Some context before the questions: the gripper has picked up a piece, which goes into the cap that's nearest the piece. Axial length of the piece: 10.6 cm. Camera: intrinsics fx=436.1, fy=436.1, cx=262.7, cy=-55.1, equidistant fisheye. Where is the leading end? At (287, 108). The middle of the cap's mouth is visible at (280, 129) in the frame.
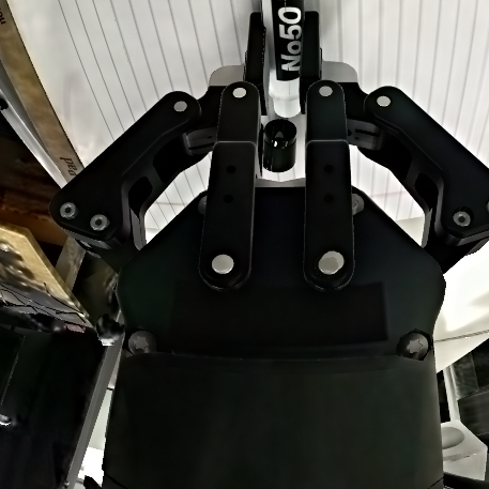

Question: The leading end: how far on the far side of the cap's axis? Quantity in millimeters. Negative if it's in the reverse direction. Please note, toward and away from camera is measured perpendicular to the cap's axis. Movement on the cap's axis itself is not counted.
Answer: 1.9

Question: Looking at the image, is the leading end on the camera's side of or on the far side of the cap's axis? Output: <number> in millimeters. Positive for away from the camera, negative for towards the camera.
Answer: 1.9

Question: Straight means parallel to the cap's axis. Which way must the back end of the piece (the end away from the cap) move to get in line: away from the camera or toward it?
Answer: Away from the camera

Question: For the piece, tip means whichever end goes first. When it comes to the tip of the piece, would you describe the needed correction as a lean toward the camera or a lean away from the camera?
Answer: Toward

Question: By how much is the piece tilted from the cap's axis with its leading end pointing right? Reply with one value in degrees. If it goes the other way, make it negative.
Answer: 6

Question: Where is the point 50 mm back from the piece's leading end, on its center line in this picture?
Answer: (283, 17)

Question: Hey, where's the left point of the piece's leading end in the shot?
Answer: (274, 107)

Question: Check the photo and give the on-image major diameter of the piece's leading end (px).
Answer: 27 px

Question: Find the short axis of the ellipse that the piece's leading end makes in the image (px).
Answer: 19 px

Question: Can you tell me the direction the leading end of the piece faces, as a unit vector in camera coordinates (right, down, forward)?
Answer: [0.07, 0.91, 0.41]

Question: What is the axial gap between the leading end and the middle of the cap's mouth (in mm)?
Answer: 12.9 mm

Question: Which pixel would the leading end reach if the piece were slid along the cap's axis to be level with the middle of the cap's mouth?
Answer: (285, 127)

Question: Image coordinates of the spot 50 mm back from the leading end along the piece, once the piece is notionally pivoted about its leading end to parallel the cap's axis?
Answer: (296, 15)
